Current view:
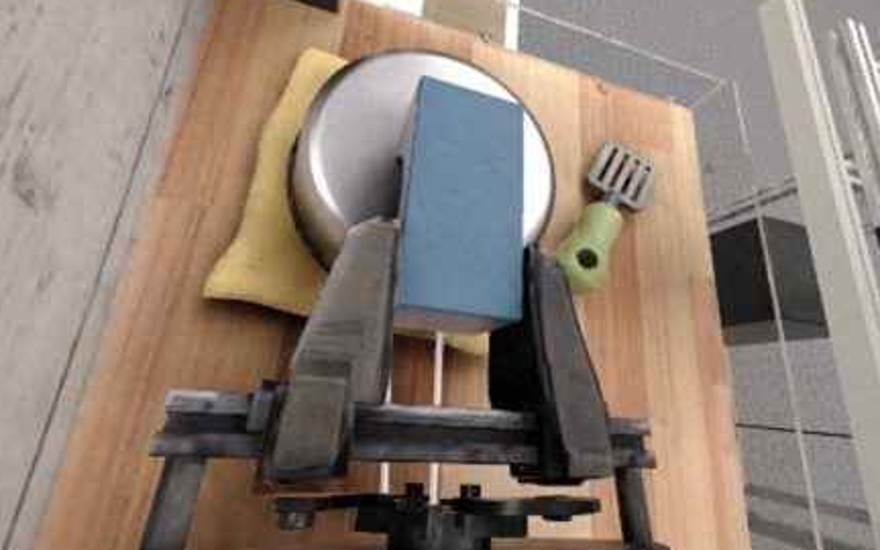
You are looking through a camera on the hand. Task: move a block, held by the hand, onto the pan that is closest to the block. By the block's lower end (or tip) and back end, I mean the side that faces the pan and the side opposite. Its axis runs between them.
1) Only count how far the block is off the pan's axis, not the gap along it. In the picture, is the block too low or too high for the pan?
It's too low in the picture.

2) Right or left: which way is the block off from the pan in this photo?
It's off to the left.

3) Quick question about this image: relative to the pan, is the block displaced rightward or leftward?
It's displaced leftward.
